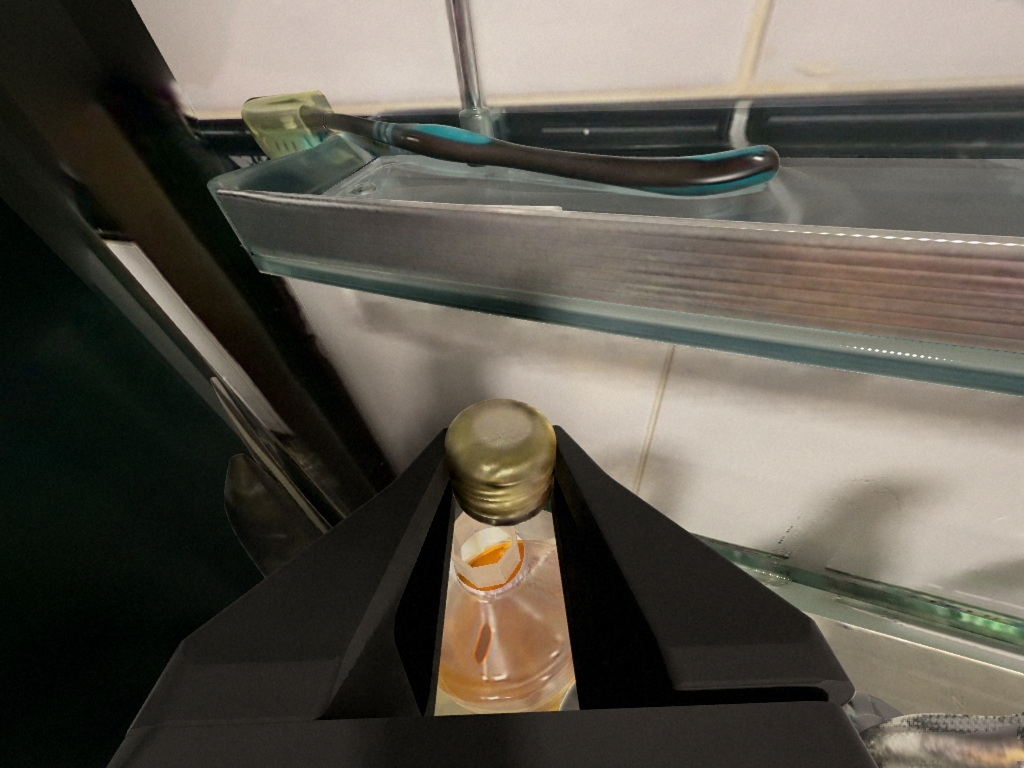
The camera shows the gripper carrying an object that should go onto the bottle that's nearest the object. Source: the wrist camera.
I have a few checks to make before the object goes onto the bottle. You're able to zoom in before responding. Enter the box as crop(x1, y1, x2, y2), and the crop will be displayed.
crop(420, 440, 630, 650)
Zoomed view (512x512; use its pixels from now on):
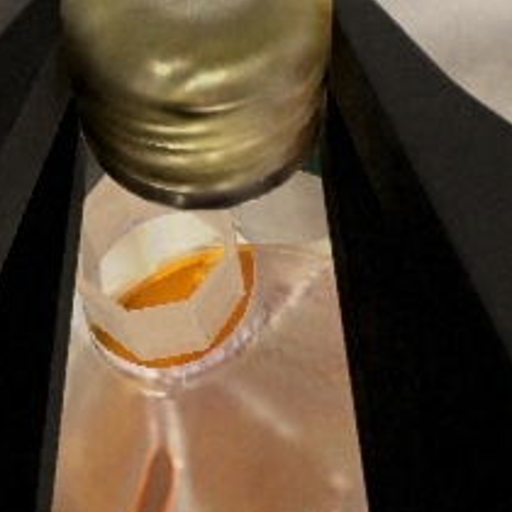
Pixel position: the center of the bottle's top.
(151, 232)
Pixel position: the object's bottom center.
(202, 91)
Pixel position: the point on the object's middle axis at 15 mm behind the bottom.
(201, 15)
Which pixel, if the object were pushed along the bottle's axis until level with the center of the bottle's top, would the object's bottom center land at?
(227, 207)
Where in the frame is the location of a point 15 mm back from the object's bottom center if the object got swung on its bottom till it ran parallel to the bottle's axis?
(185, 14)
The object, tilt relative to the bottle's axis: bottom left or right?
Left
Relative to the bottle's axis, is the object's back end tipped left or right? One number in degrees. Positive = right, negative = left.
6
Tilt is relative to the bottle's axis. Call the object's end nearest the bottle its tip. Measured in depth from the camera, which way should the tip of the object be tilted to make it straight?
Toward the camera
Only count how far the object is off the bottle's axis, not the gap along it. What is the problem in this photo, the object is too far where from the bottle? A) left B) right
B
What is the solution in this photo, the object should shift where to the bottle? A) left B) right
A
